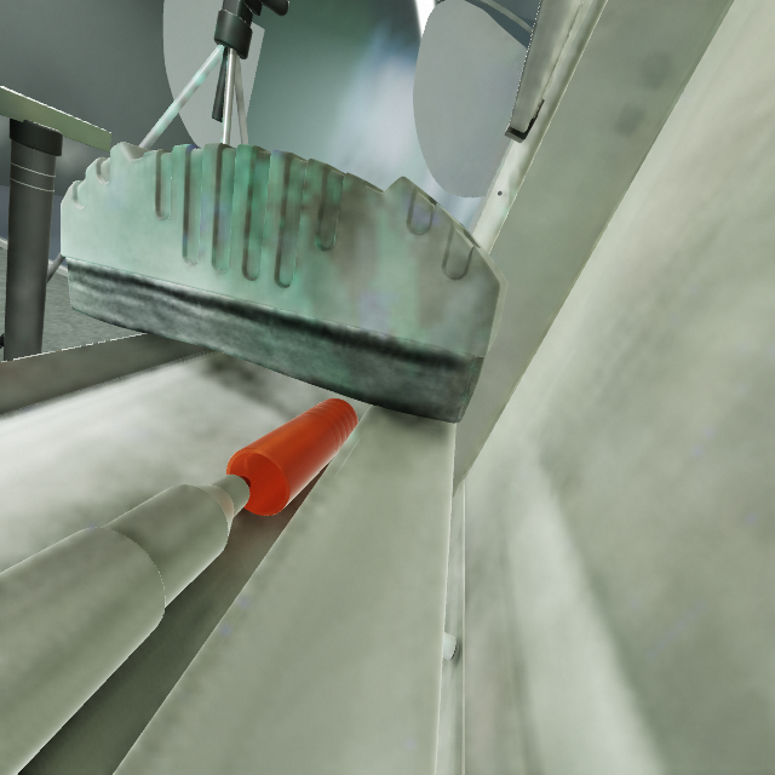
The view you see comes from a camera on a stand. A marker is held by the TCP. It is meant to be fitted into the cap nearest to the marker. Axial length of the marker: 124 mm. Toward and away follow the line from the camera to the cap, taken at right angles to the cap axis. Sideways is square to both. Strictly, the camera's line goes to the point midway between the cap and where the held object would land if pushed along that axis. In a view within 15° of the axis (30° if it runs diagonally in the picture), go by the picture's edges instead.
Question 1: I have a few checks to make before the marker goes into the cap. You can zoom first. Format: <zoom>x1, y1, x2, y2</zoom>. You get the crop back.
<zoom>130, 390, 320, 580</zoom>
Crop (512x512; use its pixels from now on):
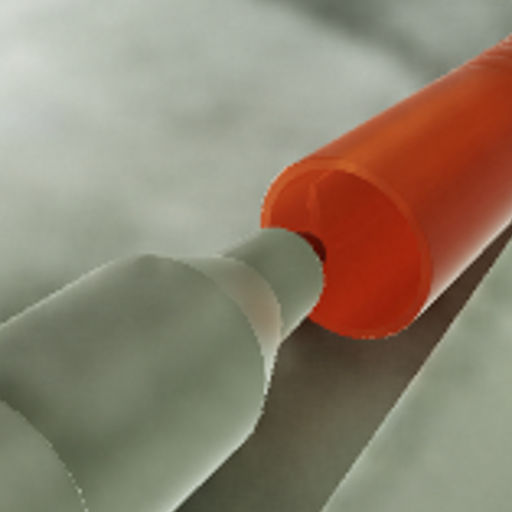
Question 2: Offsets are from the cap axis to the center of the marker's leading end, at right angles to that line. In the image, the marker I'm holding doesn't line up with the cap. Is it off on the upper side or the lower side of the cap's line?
upper
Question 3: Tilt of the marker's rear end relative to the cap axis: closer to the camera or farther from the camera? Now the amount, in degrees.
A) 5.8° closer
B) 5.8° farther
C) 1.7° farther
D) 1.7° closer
A
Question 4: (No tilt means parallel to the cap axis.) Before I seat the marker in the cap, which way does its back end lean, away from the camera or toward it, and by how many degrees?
Toward the camera, by 5.8 degrees.
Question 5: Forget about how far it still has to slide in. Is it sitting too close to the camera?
Yes
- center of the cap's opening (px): [343, 250]
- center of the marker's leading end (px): [313, 247]
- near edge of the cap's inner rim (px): [399, 208]
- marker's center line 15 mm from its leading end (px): [175, 351]
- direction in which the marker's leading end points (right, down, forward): [0.20, -0.19, 0.96]
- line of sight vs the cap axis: 45.2°
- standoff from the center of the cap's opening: 3 mm
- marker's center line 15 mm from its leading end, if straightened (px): [159, 360]
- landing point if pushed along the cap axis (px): [339, 227]
